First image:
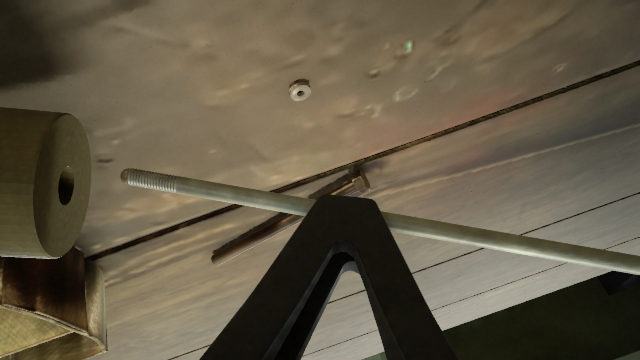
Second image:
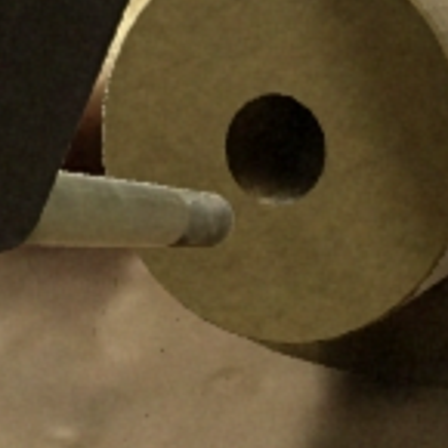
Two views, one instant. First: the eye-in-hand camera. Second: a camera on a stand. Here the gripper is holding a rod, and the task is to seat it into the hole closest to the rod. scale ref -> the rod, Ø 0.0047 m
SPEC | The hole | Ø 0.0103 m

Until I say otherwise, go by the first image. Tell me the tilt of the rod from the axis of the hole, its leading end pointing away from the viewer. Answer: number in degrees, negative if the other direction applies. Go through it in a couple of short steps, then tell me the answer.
If it were straight, the rod would be seen about 75° from end-on
It's seen about 63° from end-on
Its back end leans 75 - 63 = 12° toward the viewer, so its leading end points away from the viewer
Final answer: 12
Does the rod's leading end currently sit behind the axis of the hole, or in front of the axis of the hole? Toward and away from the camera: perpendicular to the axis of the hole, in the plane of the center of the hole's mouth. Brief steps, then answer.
The first image: leading end at x=122, y=175, hole at x=66, y=185
The second image: leading end at x=215, y=220, hole at x=274, y=150
Let g be the gap along the axis, d the offset away from the first image's camera, and s the offset downward in the first image
s ≈ -3.9 mm
In the first image it looks 12.9 mm out along the axis: 0.94 g + 0.35 d + 0.01 s = 12.9
In the second image it looks 6.8 mm out along the axis: 0.4 g + 0.91 d + 0.14 s = 6.8
Solving: g = 12.9 mm, d = 2.4 mm
Final answer: Behind
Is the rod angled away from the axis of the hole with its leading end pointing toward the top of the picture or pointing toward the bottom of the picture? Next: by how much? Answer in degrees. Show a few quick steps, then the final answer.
Leading end at x=122, y=175
50 mm back along its center line: x=303, y=206
If it were straight, that would be at x=306, y=188
The difference has a component of 18.3 px toward the bottom of the picture
At about 3.67 px/mm, that's 18.3 / 3.67 = 5.0 mm
Its back end leans asin(5.0 / 50) = 6° that way, so its leading end points toward the top of the picture
Final answer: Up, 6°
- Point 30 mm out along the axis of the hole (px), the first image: x=184, y=193
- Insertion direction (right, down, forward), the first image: [-0.99, -0.07, -0.14]
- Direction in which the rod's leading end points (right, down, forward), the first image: [-0.98, -0.17, 0.08]
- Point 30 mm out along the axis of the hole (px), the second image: x=125, y=199
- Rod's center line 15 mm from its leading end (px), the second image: x=163, y=216
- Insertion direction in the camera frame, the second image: [0.43, -0.34, 0.84]
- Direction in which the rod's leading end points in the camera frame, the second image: [0.28, -0.18, 0.94]
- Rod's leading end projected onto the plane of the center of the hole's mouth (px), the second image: x=272, y=198
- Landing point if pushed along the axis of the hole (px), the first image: x=71, y=171
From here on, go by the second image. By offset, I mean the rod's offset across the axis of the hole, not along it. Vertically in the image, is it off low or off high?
Low
